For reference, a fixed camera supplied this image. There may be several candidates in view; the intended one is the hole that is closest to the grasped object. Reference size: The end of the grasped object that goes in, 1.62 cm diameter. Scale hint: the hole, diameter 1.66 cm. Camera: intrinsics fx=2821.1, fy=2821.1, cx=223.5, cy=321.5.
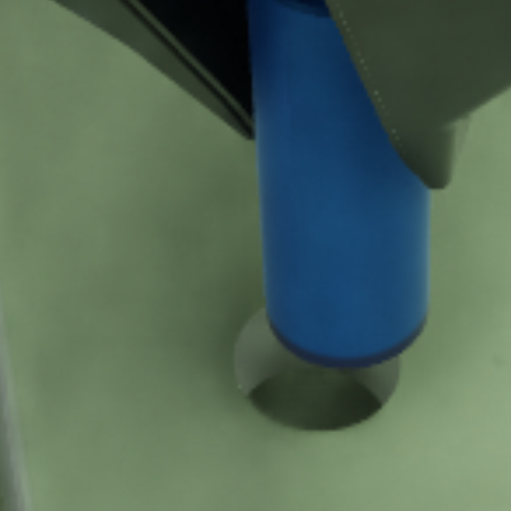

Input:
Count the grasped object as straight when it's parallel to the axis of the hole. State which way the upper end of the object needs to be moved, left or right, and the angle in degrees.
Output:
Right, 4.1 degrees

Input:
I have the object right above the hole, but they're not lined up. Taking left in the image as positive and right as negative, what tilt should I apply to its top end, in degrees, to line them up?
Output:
-4.1°

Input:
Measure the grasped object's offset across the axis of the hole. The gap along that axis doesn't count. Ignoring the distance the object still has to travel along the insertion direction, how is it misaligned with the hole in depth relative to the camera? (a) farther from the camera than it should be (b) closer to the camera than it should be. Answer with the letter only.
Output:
b

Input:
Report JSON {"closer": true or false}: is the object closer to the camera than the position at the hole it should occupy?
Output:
{"closer": true}

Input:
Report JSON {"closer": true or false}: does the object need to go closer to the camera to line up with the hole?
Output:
{"closer": false}

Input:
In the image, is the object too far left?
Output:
No

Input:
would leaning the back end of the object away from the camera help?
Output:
no

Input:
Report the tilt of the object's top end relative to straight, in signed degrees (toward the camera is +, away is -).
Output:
-2.4°
